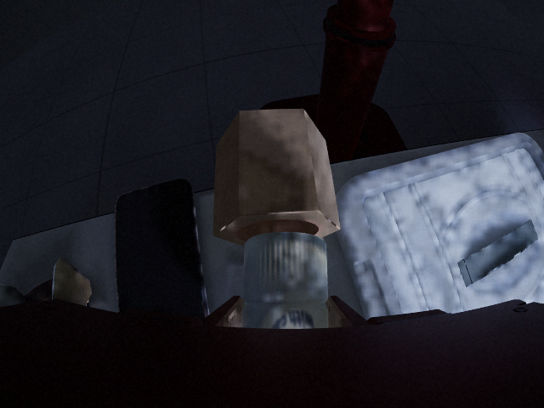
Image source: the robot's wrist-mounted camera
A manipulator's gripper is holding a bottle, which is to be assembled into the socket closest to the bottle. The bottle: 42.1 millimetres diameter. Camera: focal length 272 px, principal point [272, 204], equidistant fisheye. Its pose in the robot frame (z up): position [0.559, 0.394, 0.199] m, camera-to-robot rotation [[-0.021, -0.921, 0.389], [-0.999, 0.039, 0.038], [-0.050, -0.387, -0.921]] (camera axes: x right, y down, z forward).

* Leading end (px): [285, 242]
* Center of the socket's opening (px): [277, 233]
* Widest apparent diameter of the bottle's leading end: 79 px
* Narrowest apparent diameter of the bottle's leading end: 20 px
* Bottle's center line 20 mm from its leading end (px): [285, 280]
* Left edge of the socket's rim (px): [236, 236]
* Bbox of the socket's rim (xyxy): [236, 219, 318, 244]
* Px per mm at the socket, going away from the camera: 0.5
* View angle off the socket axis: 73 degrees
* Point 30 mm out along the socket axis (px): [281, 288]
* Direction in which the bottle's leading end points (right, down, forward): [0.01, -0.92, 0.39]
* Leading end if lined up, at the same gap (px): [278, 245]
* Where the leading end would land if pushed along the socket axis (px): [284, 230]
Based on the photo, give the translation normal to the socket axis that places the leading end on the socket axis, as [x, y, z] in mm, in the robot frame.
[-0.1, 3.8, -4.6]
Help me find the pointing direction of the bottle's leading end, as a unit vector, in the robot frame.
[1.00, -0.04, 0.00]
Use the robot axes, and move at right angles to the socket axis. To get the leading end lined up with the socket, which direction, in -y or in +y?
+y
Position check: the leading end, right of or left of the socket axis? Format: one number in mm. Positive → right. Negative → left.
3.9
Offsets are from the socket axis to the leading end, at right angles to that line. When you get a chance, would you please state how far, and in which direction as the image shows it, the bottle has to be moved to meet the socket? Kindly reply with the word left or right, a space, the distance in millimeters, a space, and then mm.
left 3.9 mm
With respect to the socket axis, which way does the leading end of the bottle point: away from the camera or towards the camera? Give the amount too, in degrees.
0 degrees
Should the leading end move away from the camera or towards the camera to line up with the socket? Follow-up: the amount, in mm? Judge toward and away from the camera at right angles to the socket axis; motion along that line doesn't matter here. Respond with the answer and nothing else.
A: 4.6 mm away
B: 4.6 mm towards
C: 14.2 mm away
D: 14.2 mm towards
A
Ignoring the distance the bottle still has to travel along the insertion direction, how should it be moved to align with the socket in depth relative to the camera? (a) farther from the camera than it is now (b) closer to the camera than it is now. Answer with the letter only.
a
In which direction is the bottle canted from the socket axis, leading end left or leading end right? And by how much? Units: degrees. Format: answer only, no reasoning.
4 degrees right
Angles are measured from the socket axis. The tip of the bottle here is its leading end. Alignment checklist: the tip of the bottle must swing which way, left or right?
left
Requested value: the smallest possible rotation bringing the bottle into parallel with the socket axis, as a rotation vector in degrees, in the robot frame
[0, 0, 4]
